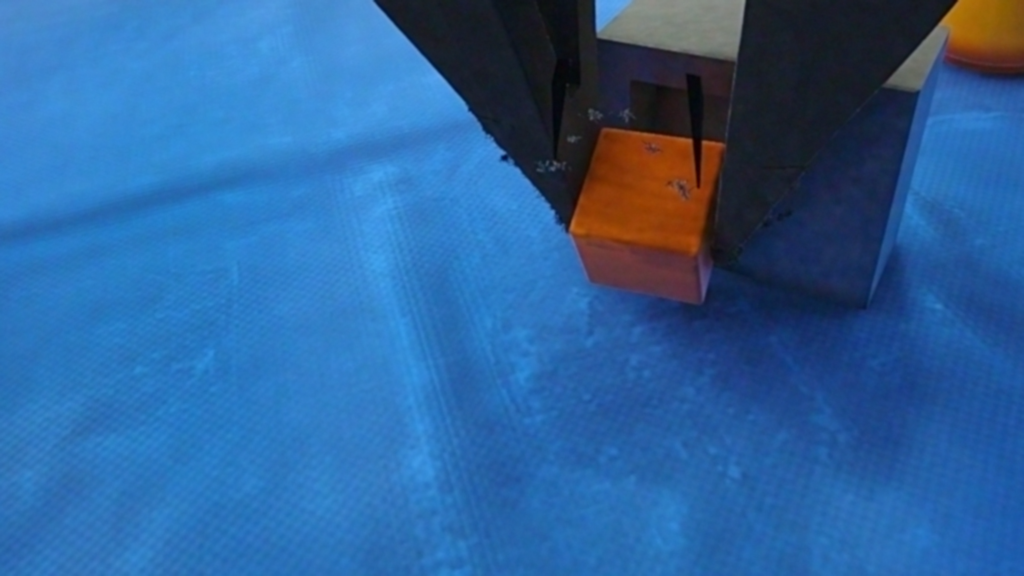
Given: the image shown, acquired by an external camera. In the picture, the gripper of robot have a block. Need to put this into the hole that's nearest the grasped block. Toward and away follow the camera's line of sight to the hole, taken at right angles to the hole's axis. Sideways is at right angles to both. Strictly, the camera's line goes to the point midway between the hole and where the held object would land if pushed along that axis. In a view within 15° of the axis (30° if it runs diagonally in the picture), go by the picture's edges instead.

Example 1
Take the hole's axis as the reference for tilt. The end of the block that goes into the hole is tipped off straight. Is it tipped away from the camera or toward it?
toward
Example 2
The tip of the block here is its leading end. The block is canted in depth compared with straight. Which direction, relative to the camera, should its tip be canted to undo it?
Away from the camera
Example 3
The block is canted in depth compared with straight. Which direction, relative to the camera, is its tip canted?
Toward the camera
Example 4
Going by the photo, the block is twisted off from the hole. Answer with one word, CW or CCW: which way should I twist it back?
CCW
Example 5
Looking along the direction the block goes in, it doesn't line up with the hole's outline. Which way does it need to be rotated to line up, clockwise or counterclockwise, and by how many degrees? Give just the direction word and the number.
counterclockwise 3
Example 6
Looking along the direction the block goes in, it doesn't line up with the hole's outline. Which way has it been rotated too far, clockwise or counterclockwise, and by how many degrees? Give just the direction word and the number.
clockwise 3
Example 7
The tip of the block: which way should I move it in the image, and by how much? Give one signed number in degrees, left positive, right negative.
-20°
